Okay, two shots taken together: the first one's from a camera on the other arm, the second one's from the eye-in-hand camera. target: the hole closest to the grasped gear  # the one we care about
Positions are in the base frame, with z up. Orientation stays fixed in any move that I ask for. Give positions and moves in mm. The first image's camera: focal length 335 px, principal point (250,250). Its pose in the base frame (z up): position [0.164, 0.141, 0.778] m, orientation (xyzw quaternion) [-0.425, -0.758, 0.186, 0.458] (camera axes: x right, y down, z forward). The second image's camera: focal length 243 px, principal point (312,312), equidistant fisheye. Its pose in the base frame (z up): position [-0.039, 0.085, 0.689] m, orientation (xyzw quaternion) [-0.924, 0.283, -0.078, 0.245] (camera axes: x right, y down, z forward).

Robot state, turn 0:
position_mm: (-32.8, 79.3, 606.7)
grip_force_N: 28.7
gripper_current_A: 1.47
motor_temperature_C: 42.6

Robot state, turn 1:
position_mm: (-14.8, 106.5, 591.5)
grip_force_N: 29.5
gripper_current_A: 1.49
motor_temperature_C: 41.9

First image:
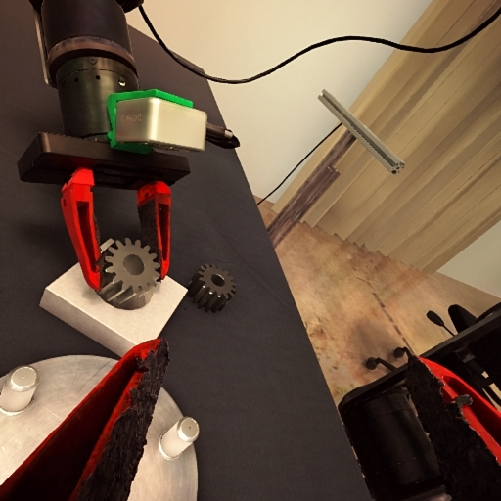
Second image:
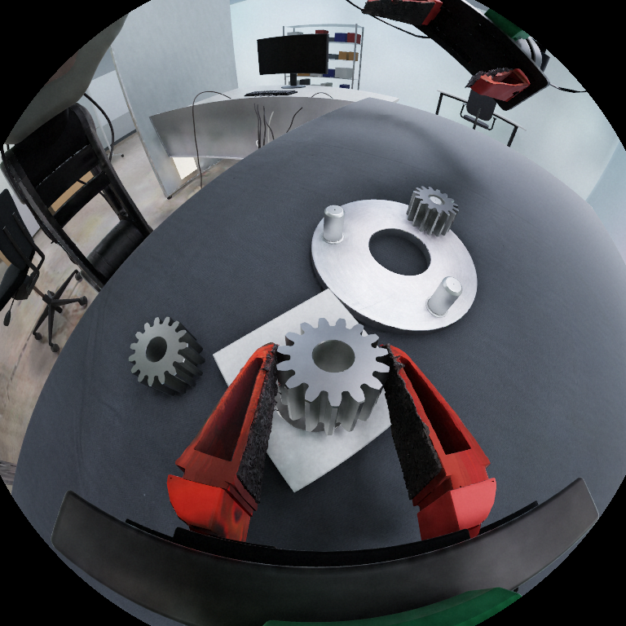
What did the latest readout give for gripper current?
1.49 A
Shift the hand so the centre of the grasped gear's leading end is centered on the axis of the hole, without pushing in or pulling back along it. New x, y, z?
(-16.9, 113.5, 591.5)
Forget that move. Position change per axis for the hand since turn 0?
(18.0, 27.2, -15.2)
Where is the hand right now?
(-14.8, 106.5, 591.5)
